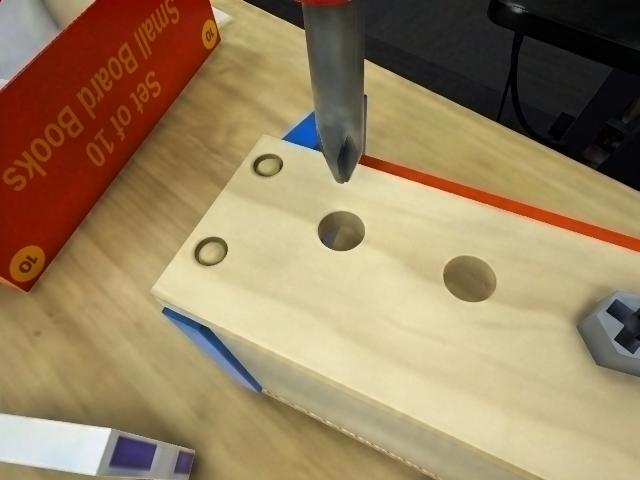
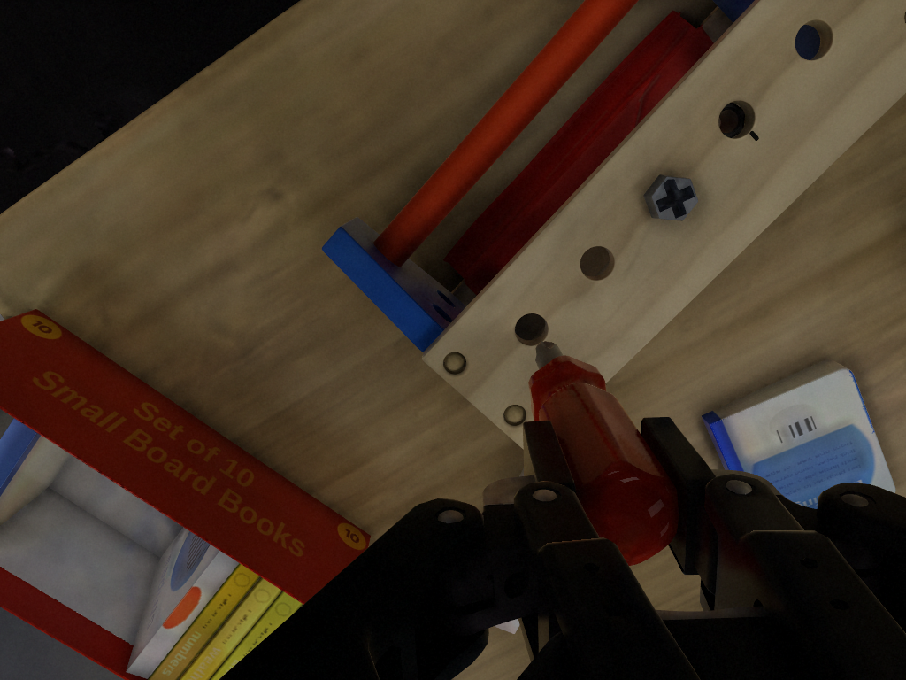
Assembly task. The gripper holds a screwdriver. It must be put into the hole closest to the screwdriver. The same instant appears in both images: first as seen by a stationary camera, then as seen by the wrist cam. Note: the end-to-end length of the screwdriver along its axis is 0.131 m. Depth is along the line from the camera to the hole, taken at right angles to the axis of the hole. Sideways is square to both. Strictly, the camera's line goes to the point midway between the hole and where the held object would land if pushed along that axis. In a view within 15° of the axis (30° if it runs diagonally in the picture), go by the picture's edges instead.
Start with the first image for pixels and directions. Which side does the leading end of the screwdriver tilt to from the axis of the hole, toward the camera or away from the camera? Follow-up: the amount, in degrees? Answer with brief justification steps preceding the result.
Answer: Leading end at (342, 178)
30 mm back along its center line: (337, 82)
If it were straight, that would be at (339, 80)
The difference has a component of 1.1 px toward the camera
At about 3.45 px/mm, that's 1.1 / 3.45 = 0.3 mm
Its back end leans asin(0.3 / 30) = 1° that way, so its leading end points away from the camera
Answer: away, 1 deg
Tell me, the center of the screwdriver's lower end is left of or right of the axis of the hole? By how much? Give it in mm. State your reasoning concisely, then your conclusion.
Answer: Leading end at (342, 178), hole at (341, 230)
Gap along the axis ≈ 27.6 mm
Pushed straight in, it lands at (344, 233)
Its miss has a component of 2.8 px right
Scale that way ≈ 3.2 px/mm
Offset = 2.8 / 3.2 = 0.9 mm
Answer: right, 0.9 mm
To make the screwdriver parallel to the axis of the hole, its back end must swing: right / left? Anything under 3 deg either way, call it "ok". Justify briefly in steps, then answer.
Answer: Leading end at (342, 178)
30 mm back along its center line: (337, 82)
If it were straight, that would be at (339, 80)
The difference has a component of 1.7 px left
At about 5.14 px/mm, that's 1.7 / 5.14 = 0.3 mm
Its back end leans asin(0.3 / 30) = 1° that way, so its leading end points right
Answer: ok
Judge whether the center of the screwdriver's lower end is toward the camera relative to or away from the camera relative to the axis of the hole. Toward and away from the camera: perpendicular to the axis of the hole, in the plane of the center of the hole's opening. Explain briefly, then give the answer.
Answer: The first image: leading end at (342, 178), hole at (341, 230)
The second image: leading end at (543, 345), hole at (531, 329)
Let g be the gap along the axis, d the offset away from the first image's camera, and s the offset to the right in the first image
s ≈ 0.9 mm
In the first image it looks 13.3 mm out along the axis: 0.53 g + 0.85 d - 0.01 s = 13.3
In the second image it looks 7.8 mm out along the axis: 0.27 g - 0.64 d - 0.72 s = 7.8
Solving: g = 27.6 mm, d = -1.6 mm
Answer: toward
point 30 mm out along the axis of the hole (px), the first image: (338, 167)
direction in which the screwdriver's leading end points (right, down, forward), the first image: [0.08, 0.50, 0.86]
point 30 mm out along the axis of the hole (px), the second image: (539, 348)
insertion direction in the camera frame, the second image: [0.00, -0.26, 0.96]
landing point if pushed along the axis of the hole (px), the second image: (535, 328)
